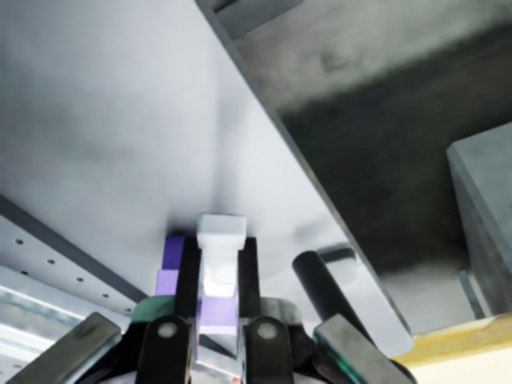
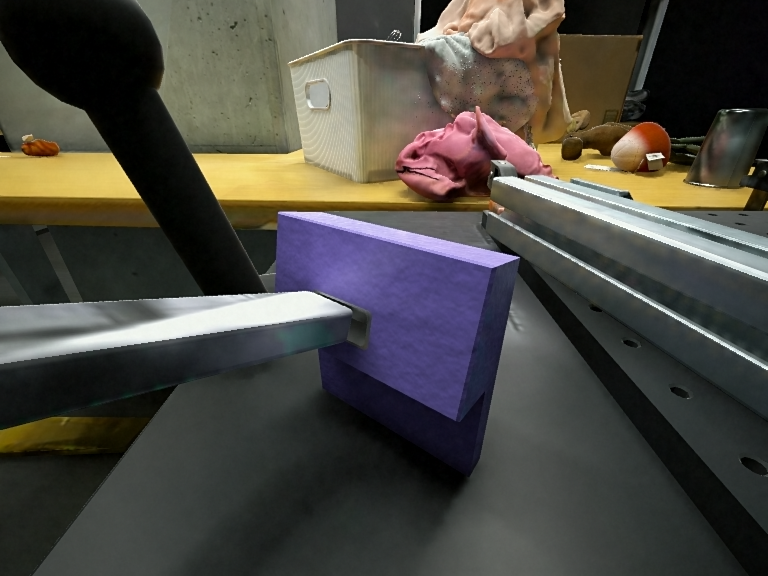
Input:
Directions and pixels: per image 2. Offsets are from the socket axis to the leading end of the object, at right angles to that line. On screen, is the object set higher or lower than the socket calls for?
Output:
higher
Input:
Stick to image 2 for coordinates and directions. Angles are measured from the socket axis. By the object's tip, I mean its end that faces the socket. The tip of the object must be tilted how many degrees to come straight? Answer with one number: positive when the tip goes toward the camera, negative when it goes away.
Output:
+6°
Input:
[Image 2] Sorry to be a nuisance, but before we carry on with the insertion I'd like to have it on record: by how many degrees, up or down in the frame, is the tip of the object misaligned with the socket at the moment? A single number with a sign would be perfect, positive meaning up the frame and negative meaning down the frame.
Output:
-7°
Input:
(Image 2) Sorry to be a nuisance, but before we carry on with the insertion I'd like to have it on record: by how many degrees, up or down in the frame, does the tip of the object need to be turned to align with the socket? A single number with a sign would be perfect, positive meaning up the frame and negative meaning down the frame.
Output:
+7°
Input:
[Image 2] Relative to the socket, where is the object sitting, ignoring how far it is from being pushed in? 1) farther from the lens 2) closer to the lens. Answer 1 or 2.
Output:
1
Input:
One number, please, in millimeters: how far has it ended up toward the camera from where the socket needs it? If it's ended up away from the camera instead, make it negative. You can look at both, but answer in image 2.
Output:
-1.7 mm
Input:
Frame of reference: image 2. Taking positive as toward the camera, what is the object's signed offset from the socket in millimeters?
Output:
-1.7 mm
